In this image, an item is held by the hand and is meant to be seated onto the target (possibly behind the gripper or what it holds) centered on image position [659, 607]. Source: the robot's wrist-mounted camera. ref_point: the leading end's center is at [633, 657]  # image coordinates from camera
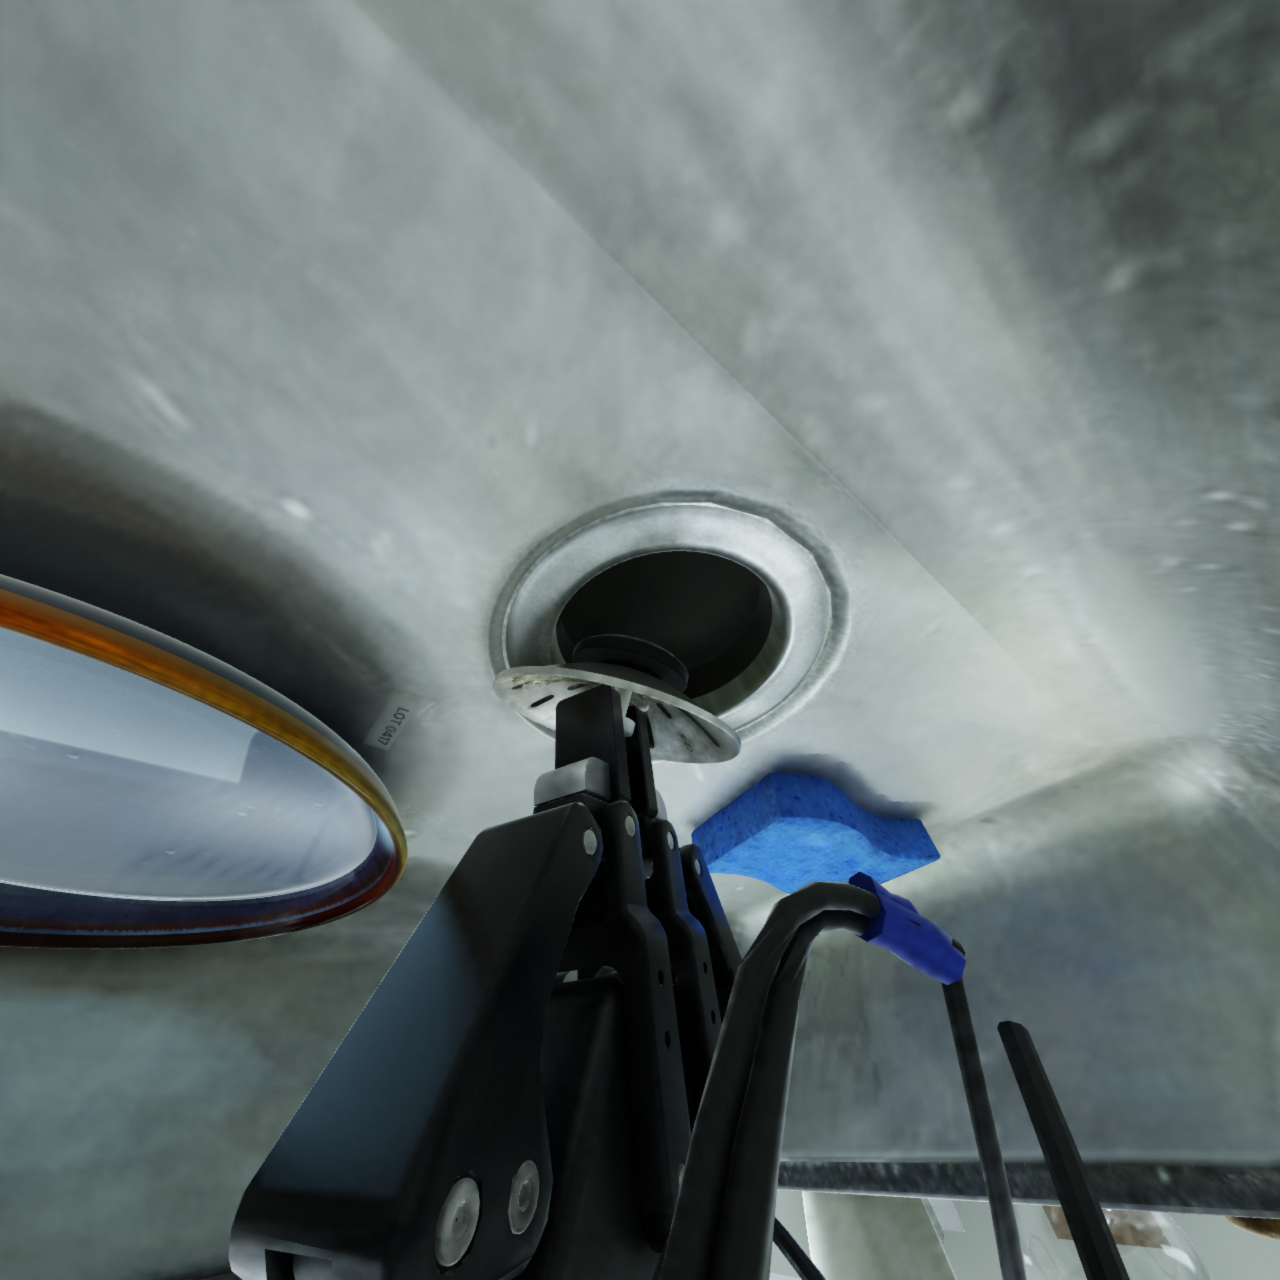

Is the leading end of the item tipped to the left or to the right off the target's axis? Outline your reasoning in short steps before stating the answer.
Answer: Leading end at [633, 657]
10 mm back along its center line: [626, 682]
If it were straight, that would be at [635, 677]
The difference has a component of 9.8 px to the left
At about 2.86 px/mm, that's 9.8 / 2.86 = 3.4 mm
Its tail end leans asin(3.4 / 10) = 20° that way, so its leading end points to the right
Answer: Right
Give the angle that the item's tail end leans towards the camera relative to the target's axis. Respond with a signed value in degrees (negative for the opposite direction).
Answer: -20
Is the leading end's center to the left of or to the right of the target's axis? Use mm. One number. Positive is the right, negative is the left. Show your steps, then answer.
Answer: Leading end at [633, 657], target at [659, 607]
Gap along the axis ≈ 30.4 mm
Pushed straight on, it lands at [628, 607]
Its miss has a component of 30.6 px to the left
Scale that way ≈ 2.38 px/mm
Offset = 30.6 / 2.38 = 12.9 mm
Answer: -12.9
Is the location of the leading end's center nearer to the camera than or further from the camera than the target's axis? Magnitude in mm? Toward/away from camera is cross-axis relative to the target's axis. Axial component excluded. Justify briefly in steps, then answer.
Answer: Leading end at [633, 657], target at [659, 607]
Gap along the axis ≈ 30.4 mm
Pushed straight on, it lands at [628, 607]
Its miss has a component of 4.1 px nearer to the camera
Scale that way ≈ 1.9 px/mm
Offset = 4.1 / 1.9 = 2.2 mm
Answer: 2.2 mm nearer
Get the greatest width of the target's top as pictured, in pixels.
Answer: 200
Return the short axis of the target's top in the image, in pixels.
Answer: 161
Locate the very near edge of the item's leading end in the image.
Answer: [620, 631]
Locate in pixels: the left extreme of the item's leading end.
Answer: [584, 648]
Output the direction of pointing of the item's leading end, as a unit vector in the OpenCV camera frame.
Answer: [0.24, -0.87, 0.43]
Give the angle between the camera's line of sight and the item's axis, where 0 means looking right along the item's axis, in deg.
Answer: 67
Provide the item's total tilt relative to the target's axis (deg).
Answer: 28
